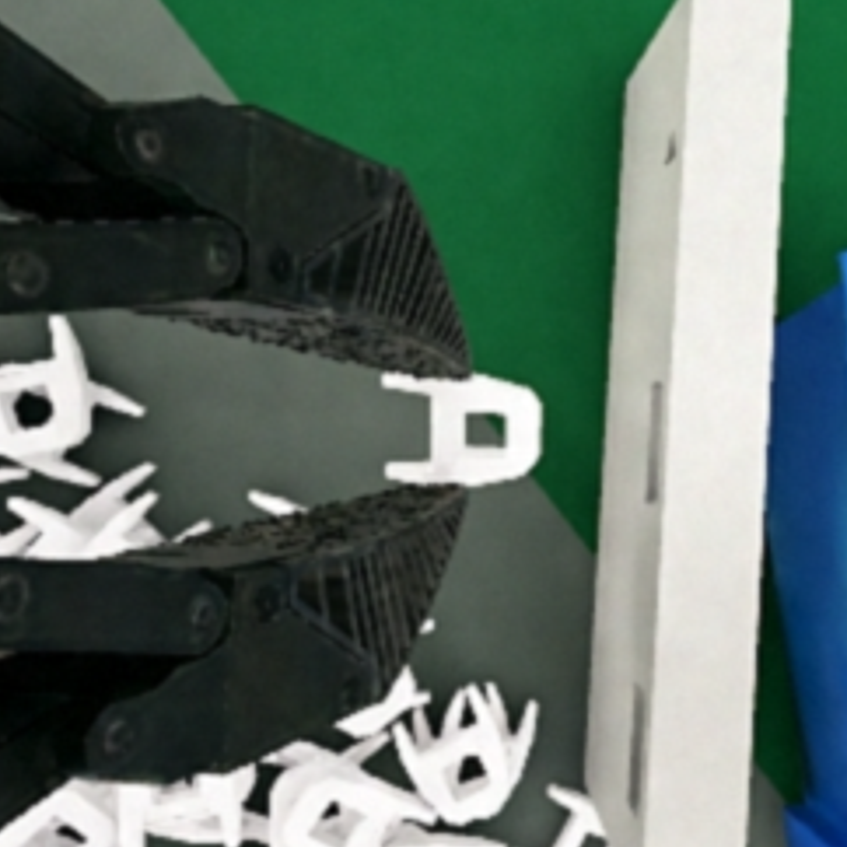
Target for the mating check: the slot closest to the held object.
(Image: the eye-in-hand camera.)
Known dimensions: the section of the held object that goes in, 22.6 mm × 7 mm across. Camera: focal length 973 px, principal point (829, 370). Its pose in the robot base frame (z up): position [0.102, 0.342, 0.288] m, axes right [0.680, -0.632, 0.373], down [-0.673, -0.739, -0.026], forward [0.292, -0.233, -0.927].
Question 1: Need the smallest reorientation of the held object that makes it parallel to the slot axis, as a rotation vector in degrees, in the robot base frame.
[9, 9, -1]

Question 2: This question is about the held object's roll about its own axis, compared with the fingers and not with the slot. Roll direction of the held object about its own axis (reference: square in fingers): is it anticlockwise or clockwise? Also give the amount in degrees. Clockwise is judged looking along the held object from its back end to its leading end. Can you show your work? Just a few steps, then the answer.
Across its leading end, its midline runs from (538, 466) to (538, 398)
Square in the fingers, that would run from (536, 467) to (540, 396)
So it's rolled about 17° clockwise
So: 17° clockwise

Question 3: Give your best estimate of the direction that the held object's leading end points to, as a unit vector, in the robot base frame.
[0.68, -0.69, 0.23]

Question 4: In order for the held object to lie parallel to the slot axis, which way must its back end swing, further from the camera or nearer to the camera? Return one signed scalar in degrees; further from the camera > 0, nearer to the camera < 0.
-13

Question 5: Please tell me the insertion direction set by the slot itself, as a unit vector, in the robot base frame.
[0.70, -0.72, 0.00]

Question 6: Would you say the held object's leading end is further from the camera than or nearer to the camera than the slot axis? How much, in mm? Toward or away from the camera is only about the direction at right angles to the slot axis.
Unclear from this view: probably between 17.0 mm nearer and 0.0 mm. I'd look again from closer, or from another side.

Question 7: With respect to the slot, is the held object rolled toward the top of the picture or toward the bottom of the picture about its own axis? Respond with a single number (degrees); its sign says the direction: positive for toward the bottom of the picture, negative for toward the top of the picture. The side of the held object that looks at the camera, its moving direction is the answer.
16

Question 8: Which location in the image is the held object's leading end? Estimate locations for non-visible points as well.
(538, 432)

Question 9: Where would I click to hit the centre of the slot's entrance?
(654, 444)

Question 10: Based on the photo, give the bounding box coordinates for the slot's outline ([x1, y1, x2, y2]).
[645, 382, 663, 508]

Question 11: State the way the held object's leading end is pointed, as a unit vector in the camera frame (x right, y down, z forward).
[0.99, 0.05, 0.15]

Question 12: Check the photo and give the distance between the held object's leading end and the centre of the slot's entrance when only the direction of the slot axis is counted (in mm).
26.2

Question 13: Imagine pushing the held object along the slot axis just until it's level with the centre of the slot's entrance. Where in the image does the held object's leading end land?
(664, 437)
